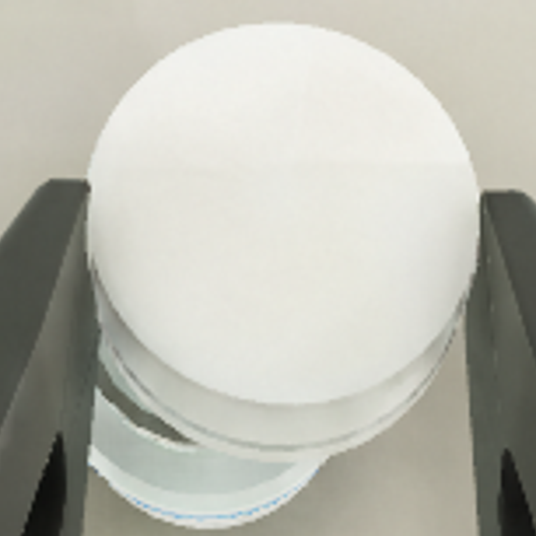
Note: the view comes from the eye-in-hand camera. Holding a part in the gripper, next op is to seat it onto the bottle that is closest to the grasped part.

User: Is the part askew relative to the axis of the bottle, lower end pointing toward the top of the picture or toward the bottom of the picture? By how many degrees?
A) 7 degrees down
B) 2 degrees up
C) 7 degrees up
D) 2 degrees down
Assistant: A
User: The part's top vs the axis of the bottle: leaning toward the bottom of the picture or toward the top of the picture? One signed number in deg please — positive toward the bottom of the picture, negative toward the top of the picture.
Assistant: -7
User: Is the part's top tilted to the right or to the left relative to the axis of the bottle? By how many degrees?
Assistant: 0 degrees
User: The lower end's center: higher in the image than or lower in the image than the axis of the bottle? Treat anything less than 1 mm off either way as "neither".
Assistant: Higher
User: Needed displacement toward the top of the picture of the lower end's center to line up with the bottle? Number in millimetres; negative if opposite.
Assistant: -1
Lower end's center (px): (275, 258)
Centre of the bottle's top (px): (205, 298)
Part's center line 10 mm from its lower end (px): (281, 205)
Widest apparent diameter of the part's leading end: 375 px
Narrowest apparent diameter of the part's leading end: 364 px
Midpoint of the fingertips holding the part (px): (283, 243)
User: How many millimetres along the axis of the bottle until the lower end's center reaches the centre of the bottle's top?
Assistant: Unclear from nearly end-on: roughly 0 to 10 mm. A side view would settle it.
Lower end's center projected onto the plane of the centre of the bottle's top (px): (272, 281)
